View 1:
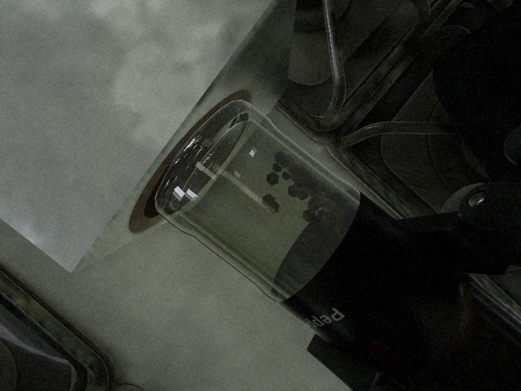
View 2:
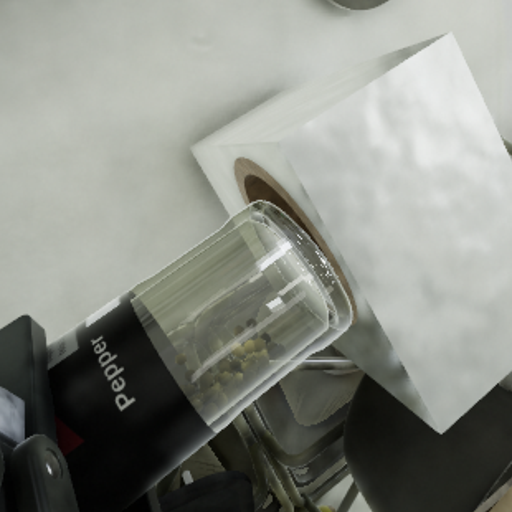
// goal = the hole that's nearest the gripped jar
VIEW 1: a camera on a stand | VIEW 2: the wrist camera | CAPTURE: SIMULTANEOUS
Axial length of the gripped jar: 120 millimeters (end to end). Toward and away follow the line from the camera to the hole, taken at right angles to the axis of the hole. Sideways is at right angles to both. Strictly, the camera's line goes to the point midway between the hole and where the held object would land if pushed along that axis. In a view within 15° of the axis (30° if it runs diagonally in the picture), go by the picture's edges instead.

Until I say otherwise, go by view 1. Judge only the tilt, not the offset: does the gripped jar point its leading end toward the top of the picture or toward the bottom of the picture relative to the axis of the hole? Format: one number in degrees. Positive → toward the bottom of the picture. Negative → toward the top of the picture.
1
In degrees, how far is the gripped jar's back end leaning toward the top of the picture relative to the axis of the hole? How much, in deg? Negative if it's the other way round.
1
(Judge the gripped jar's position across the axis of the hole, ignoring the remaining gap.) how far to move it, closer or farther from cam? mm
farther, 7.9 mm
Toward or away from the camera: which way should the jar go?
Away from the camera
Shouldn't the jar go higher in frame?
No
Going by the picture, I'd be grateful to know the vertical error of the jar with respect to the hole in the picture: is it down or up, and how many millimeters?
Up, 3.1 mm
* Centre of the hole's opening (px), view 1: (195,163)
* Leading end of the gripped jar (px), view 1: (198,153)
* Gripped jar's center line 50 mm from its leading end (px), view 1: (325,252)
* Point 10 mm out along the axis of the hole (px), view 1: (219,182)
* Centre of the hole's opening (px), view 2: (289,240)
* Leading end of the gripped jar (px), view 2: (305,258)
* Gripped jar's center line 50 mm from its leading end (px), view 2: (154,370)
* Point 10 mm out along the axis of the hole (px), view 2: (261,259)
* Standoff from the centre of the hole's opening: 0.4 mm
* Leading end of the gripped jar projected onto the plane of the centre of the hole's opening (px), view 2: (305,257)
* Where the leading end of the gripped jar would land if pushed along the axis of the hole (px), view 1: (197,152)
